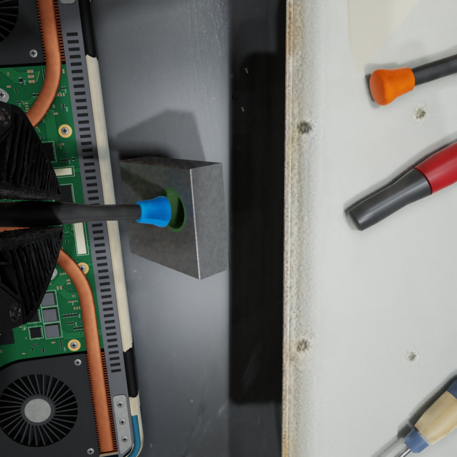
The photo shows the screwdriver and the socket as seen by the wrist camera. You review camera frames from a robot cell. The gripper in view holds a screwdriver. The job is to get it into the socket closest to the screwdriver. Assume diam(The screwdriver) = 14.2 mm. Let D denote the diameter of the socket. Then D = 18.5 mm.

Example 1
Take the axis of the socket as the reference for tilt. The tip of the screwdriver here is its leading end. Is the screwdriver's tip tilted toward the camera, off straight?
Yes.
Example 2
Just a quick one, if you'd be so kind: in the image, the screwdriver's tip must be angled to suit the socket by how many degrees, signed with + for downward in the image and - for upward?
-12°
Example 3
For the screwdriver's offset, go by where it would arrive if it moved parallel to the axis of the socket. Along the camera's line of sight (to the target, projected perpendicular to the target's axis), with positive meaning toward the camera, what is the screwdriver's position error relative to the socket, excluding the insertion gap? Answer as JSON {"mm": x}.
{"mm": 1.6}
